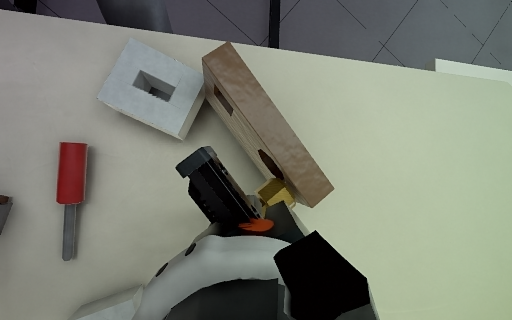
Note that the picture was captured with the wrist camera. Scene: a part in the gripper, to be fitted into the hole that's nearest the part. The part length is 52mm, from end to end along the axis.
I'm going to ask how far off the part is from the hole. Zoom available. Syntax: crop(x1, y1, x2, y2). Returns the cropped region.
crop(220, 120, 360, 260)
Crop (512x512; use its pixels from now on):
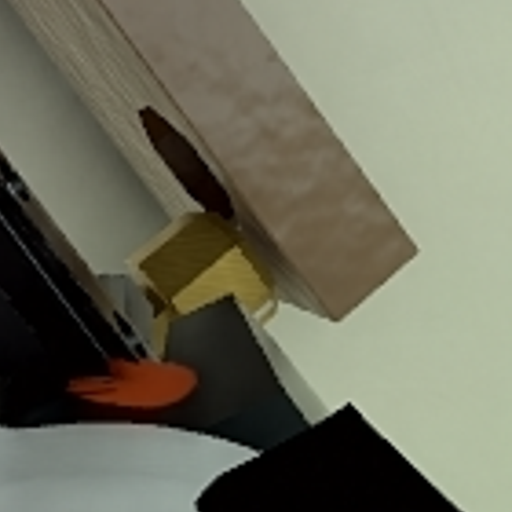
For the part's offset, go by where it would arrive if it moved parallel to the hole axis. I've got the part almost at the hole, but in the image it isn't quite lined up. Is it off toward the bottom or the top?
bottom
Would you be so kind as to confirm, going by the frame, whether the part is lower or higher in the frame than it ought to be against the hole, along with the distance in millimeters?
Lower, 20.7 mm
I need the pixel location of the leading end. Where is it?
x=240, y=253
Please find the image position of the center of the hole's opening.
x=187, y=168
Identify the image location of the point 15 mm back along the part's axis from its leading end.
x=185, y=298
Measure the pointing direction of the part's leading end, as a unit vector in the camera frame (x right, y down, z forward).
[0.78, -0.60, 0.21]
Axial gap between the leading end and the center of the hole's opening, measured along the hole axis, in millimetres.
2.2 mm
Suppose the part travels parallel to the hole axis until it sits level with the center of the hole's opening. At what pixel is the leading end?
x=248, y=246
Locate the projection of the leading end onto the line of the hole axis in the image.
x=178, y=174
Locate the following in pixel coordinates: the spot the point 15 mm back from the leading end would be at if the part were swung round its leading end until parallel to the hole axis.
x=185, y=298
